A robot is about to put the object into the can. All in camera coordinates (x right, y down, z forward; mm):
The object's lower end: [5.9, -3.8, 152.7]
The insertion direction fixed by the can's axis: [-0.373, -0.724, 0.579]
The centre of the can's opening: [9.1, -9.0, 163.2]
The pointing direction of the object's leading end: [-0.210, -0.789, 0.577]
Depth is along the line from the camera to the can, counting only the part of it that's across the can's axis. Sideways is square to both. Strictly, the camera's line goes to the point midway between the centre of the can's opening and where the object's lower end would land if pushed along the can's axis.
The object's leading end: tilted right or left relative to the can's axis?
Right

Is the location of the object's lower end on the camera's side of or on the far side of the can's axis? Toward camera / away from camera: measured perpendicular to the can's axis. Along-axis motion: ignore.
Camera's side

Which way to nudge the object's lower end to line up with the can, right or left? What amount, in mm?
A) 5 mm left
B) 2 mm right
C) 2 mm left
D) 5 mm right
D
